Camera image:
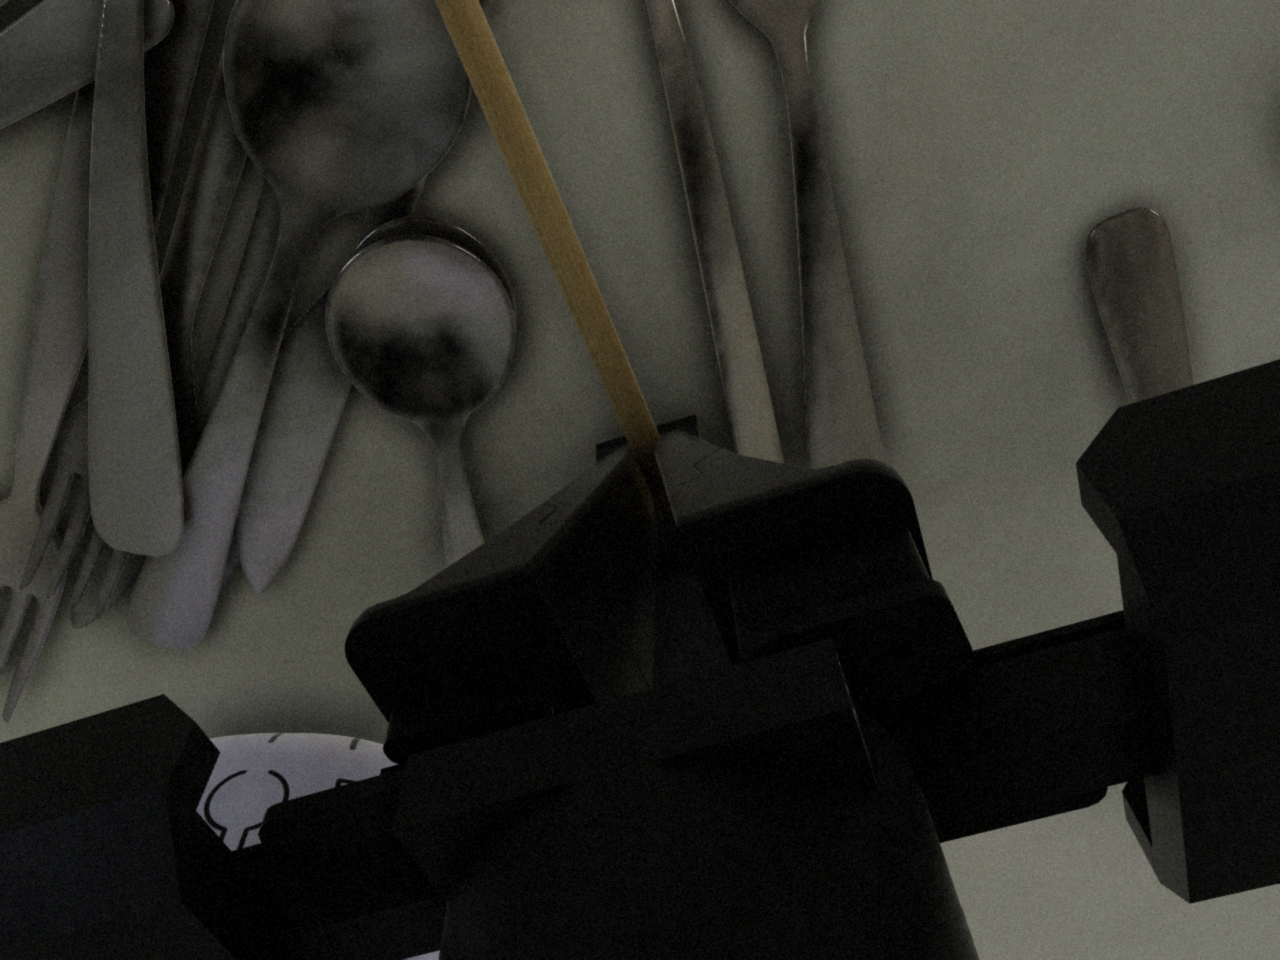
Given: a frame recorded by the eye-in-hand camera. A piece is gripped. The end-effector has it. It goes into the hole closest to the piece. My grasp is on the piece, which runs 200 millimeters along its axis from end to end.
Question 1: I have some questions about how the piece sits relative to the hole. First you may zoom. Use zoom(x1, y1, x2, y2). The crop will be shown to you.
zoom(610, 450, 740, 580)
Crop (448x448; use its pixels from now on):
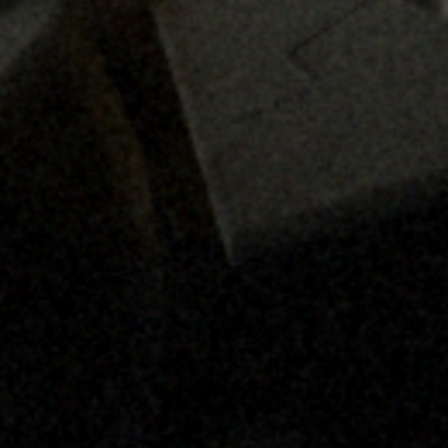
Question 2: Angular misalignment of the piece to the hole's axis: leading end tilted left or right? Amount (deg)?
Right, 2 degrees
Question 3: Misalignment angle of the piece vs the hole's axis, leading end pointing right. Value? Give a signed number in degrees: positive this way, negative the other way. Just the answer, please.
2
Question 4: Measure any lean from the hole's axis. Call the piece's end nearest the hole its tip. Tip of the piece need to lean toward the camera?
Yes
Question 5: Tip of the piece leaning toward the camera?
No
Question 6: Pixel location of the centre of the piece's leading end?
(221, 207)
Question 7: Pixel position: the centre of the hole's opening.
(218, 199)
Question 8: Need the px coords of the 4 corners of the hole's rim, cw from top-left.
(152, 181), (277, 144), (287, 218), (158, 255)
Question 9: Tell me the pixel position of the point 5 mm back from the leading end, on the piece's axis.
(195, 145)
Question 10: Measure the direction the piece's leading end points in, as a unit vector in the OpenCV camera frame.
[0.32, 0.73, 0.60]
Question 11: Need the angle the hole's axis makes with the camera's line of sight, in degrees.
57 degrees
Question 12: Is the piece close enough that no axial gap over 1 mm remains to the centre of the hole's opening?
Yes
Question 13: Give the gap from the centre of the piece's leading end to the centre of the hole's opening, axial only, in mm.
0.6 mm
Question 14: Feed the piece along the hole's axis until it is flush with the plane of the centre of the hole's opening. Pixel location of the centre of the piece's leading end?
(224, 214)
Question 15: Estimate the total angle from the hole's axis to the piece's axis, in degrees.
6 degrees
